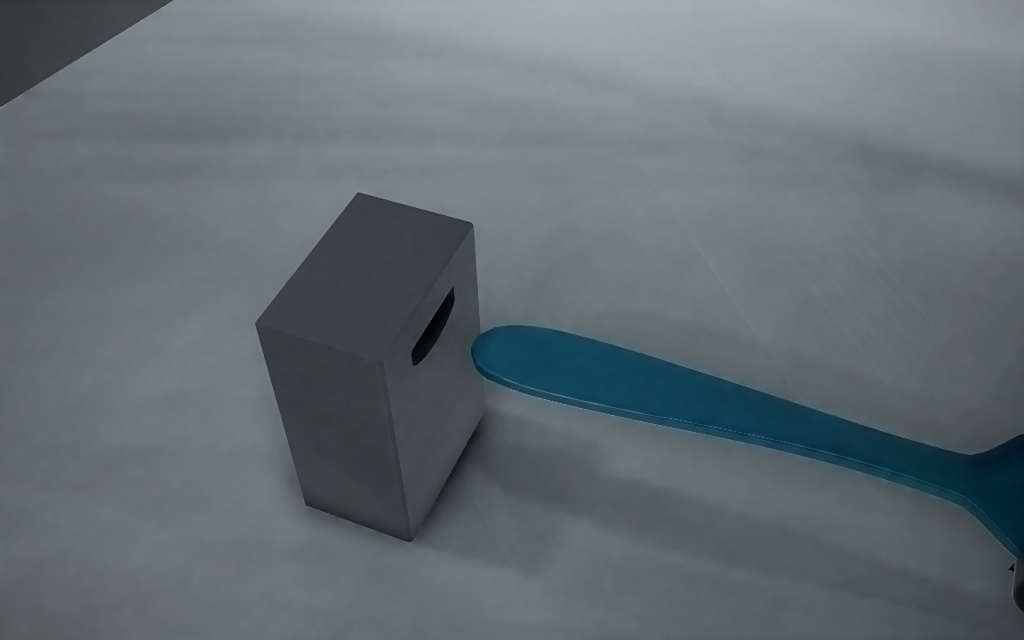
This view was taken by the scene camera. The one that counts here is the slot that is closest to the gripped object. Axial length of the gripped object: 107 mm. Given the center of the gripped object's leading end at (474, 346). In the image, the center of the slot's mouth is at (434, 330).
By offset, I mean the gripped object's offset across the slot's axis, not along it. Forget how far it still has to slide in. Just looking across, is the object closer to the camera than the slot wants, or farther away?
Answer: farther away
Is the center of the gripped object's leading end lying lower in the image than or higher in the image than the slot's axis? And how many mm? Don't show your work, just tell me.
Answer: Lower, 0.5 mm
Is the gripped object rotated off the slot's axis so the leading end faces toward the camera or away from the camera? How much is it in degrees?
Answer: Toward, 4 degrees
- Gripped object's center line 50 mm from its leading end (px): (799, 441)
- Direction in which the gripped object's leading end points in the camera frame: [-0.94, -0.27, 0.22]
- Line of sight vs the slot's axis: 70 degrees
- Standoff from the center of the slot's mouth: 4.2 mm
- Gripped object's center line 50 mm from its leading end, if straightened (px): (799, 443)
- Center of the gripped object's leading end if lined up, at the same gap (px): (460, 338)
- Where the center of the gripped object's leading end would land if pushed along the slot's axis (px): (449, 338)
